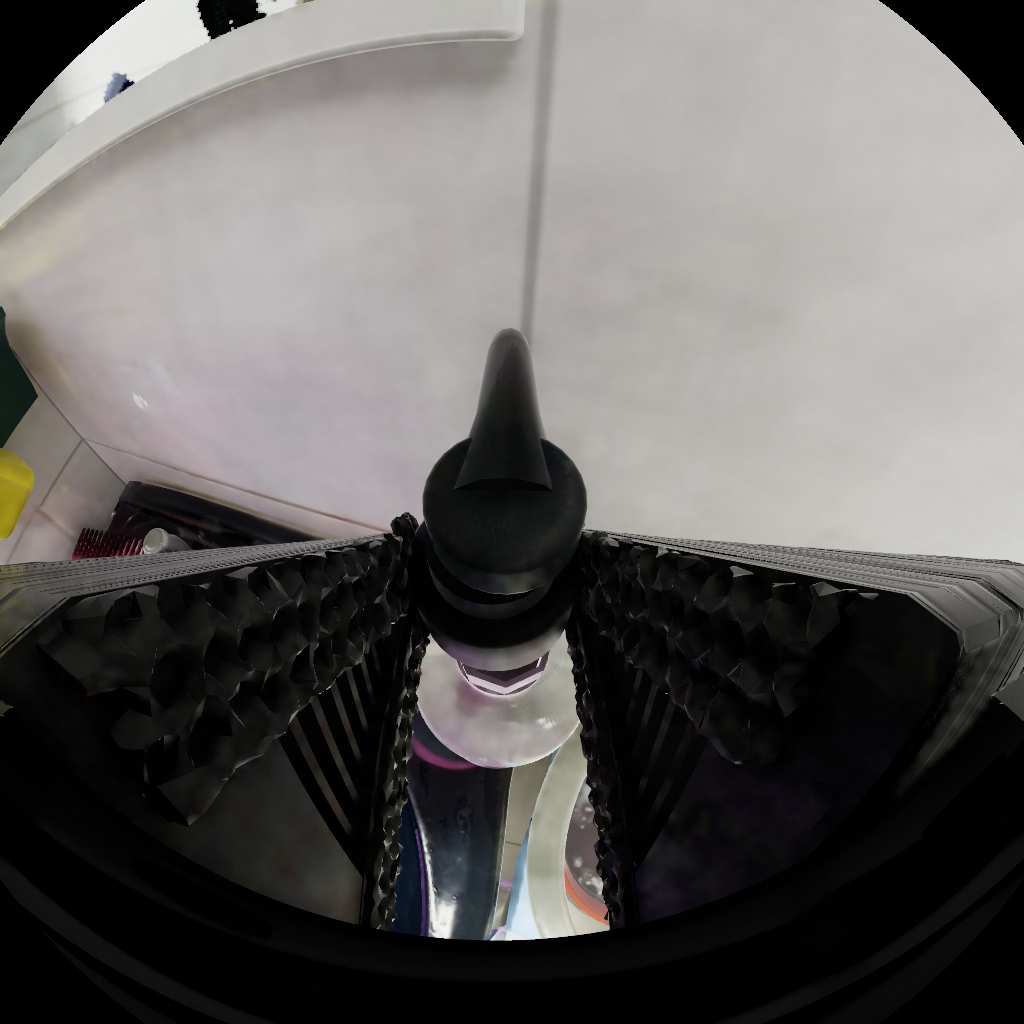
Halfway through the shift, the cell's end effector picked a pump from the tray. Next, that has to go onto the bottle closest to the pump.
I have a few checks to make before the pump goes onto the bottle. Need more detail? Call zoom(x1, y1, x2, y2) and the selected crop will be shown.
zoom(210, 400, 620, 810)
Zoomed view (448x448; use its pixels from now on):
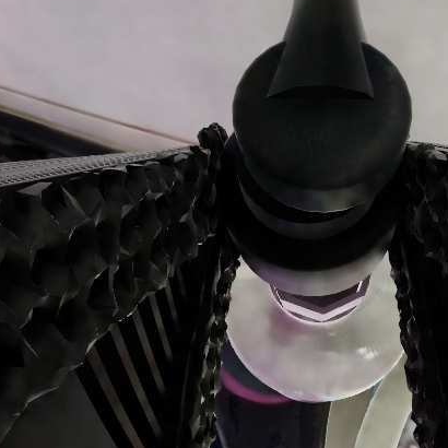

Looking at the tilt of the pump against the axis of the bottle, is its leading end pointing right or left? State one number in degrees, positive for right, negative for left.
1

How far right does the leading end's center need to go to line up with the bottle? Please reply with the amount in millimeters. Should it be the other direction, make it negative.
1.9

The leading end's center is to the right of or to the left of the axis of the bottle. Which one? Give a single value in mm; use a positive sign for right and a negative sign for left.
-1.9

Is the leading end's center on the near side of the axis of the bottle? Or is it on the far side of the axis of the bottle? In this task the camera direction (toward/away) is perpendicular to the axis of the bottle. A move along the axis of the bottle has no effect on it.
far side

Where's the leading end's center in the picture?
[312, 214]

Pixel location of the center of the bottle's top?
[320, 257]

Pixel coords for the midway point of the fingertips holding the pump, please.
[312, 174]

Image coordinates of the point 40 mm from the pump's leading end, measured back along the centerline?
[307, 89]

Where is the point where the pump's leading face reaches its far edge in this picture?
[316, 140]

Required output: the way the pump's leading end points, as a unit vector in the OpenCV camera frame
[-0.02, 0.51, 0.86]

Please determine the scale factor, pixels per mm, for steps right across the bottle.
4.5

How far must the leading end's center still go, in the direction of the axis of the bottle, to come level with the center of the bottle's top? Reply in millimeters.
Unclear when looking along the axis: roughly 18 to 29 mm. A look from the side would help.

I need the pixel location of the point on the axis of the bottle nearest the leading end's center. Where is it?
[322, 230]

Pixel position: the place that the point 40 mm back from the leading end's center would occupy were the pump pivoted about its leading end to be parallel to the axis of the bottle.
[314, 90]

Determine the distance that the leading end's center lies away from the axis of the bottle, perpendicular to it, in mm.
3.7 mm
